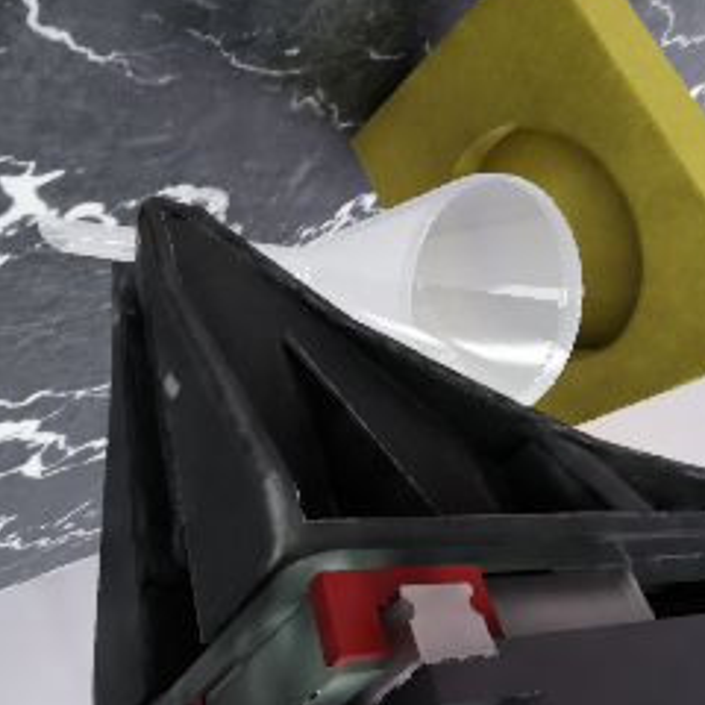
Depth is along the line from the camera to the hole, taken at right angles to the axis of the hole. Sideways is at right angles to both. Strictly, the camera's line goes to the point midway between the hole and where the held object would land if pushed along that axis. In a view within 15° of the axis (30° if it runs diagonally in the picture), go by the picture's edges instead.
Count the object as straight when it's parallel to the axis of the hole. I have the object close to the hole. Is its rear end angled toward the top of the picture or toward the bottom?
Top
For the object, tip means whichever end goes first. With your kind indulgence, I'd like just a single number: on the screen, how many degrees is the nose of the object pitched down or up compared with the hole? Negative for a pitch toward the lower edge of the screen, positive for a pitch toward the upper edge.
-19°
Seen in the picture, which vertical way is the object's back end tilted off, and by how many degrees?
Up, 19°
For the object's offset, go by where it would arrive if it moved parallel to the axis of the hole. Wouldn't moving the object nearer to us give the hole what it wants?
Yes
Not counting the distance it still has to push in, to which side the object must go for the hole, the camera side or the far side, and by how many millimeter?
To the camera side, 9.6 mm.
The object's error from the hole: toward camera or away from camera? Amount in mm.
Away from camera, 9.6 mm.
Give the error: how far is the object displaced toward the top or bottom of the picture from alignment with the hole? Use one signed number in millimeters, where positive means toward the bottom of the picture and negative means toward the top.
+7.8 mm
